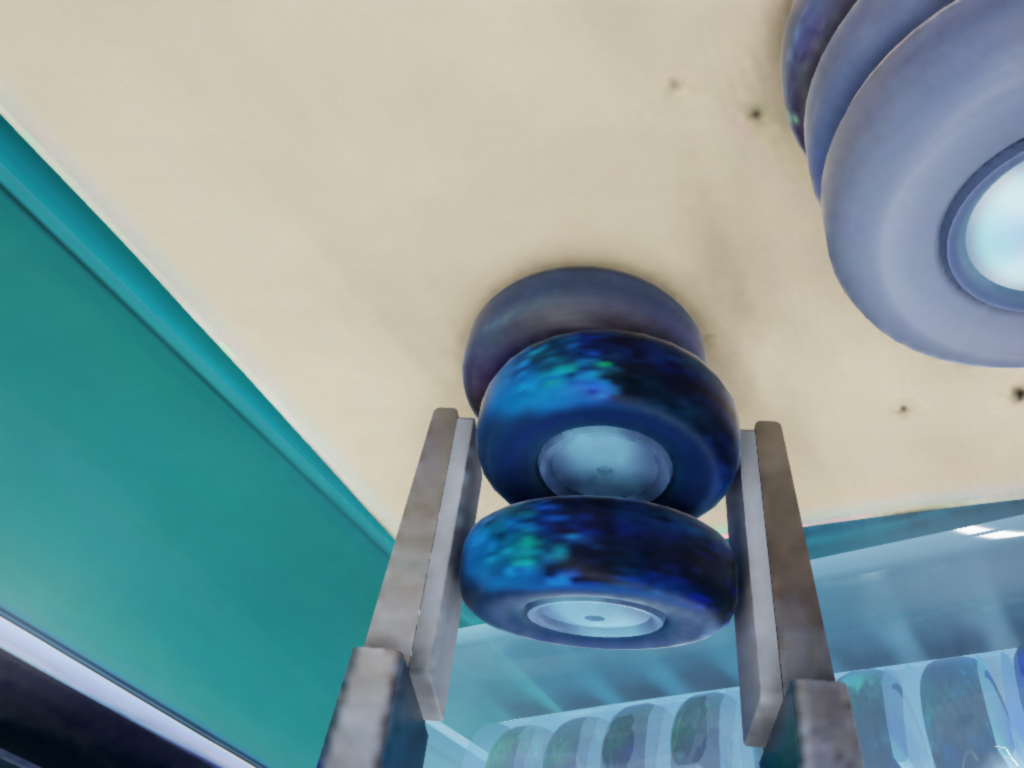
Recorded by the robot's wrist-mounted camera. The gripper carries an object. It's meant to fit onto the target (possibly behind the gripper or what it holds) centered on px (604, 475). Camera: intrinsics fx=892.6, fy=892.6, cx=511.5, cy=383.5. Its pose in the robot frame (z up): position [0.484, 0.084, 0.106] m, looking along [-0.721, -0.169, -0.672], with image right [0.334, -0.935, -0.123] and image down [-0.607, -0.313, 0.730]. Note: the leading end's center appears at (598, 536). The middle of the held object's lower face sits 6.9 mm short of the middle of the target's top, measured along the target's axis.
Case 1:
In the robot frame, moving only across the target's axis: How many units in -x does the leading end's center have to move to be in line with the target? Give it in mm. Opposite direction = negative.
-7.2
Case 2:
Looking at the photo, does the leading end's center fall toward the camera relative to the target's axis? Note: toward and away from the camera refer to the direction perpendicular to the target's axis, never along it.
No
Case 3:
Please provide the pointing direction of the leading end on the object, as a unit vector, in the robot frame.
[0.21, 0.10, -0.97]
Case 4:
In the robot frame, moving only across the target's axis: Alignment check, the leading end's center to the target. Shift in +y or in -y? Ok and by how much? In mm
+y, 2.6 mm
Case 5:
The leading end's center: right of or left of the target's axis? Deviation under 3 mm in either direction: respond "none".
none
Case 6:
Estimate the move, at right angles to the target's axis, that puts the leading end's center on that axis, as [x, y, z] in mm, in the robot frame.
[7.2, 2.6, 0.0]
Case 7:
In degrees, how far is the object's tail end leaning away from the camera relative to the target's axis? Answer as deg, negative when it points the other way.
14
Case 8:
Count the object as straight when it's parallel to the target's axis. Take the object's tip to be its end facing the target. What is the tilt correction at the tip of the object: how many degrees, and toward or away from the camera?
14° away from the camera
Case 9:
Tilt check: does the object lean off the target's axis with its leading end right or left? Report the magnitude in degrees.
Left, 1°
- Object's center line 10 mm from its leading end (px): (595, 596)
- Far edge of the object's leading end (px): (595, 574)
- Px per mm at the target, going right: 6.1
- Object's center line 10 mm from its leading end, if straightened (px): (595, 590)
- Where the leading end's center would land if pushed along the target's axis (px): (601, 502)
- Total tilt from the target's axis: 14°
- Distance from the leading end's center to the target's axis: 7.6 mm
